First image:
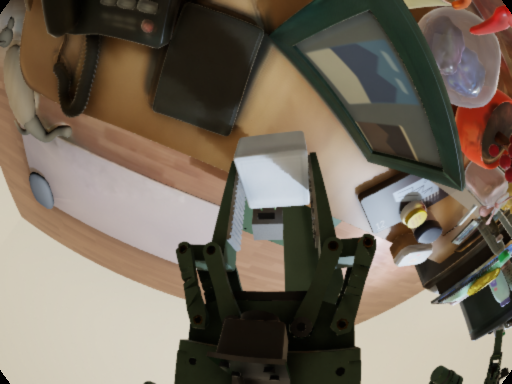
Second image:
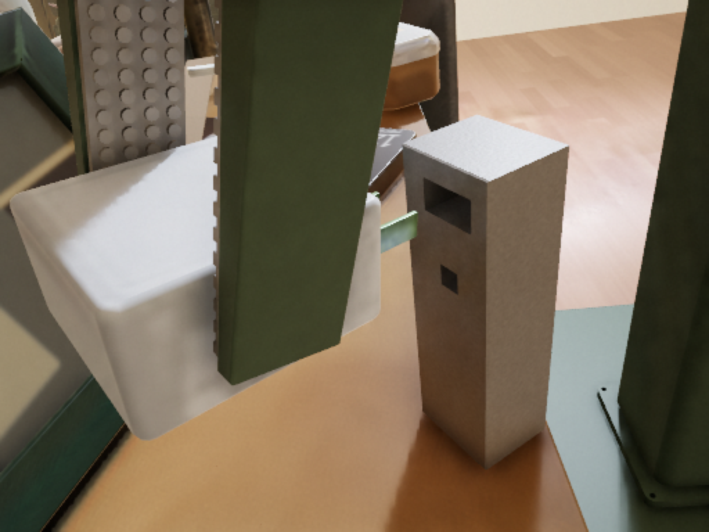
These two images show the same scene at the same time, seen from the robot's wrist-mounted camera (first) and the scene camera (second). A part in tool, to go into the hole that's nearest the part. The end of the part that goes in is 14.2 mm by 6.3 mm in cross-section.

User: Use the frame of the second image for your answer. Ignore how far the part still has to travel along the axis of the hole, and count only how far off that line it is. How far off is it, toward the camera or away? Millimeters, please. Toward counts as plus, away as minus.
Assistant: -2 mm
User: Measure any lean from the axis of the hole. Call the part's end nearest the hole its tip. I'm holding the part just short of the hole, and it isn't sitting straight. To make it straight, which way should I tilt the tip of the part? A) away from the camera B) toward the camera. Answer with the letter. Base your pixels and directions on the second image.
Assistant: B
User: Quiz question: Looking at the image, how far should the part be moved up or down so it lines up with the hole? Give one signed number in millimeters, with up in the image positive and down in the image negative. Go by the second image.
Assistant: -3 mm
